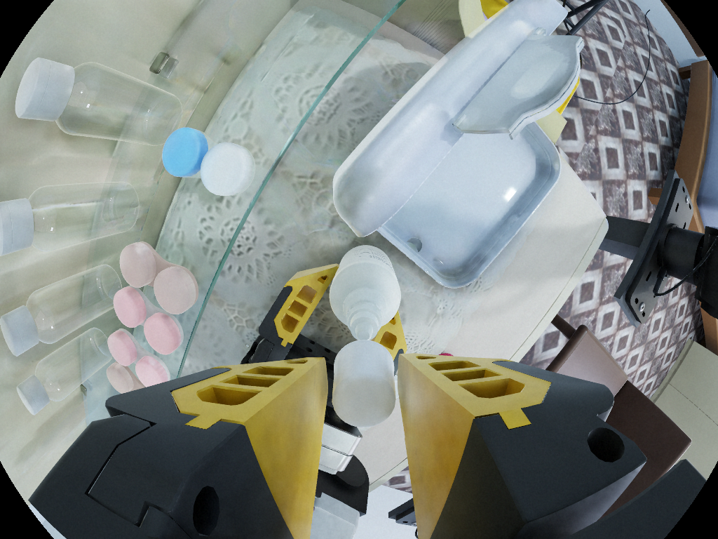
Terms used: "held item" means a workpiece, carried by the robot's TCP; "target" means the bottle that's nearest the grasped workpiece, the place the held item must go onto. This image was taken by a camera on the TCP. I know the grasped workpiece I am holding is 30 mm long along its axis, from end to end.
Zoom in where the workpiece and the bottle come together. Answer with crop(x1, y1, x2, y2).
crop(270, 300, 420, 450)
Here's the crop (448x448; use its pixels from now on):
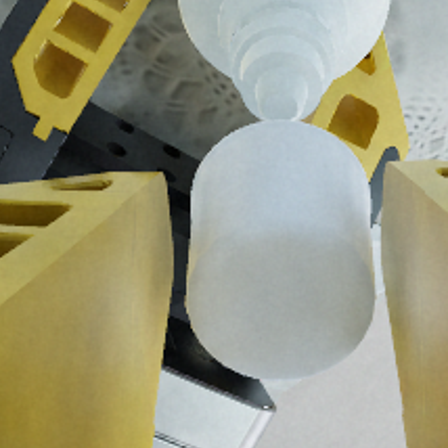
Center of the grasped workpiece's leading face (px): (280, 203)
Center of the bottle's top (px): (281, 108)
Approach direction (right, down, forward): [0.02, -0.25, 0.97]
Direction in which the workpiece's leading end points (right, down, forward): [0.02, -0.04, 1.00]
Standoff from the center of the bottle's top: 14 mm
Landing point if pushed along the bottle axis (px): (280, 150)
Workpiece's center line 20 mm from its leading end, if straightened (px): (280, 297)
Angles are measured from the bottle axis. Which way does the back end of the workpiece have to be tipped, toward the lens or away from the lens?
Away from the lens
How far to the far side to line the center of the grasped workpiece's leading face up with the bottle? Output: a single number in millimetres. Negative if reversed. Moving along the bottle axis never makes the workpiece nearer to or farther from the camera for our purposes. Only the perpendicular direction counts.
-8
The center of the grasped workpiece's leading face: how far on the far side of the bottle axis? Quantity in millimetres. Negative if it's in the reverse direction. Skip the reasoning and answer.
8
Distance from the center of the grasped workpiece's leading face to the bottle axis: 8 mm
